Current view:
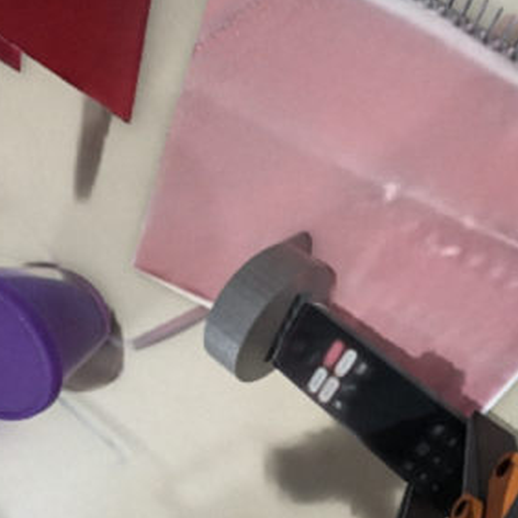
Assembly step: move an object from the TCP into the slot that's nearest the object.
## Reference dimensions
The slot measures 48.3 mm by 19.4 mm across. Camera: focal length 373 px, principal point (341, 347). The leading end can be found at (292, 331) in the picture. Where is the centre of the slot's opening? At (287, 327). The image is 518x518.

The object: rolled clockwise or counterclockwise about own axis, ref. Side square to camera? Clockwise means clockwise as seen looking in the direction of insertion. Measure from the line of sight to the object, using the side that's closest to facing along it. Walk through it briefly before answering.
Across its leading end, its midline runs from (276, 359) to (310, 301)
Square to the camera, that would run from (269, 359) to (315, 303)
So it's rolled about 25° counterclockwise
So: counterclockwise
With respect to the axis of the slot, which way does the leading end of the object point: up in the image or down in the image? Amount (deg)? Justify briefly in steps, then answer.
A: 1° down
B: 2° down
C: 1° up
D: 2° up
Leading end at (292, 331)
50 mm back along its center line: (360, 386)
If it were straight, that would be at (363, 384)
The difference has a component of 3.6 px down in the image
At about 1.87 px/mm, that's 3.6 / 1.87 = 1.9 mm
Its tail end leans asin(1.9 / 50) = 2° that way, so its leading end points up in the image
So: D
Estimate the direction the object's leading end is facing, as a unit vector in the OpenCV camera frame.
[-0.75, -0.60, 0.27]
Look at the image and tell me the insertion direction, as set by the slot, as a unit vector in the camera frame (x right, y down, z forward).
[-0.78, -0.58, 0.21]
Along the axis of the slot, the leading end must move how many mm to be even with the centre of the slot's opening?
3.9 mm
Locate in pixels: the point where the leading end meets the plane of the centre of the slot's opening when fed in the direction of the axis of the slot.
(287, 327)
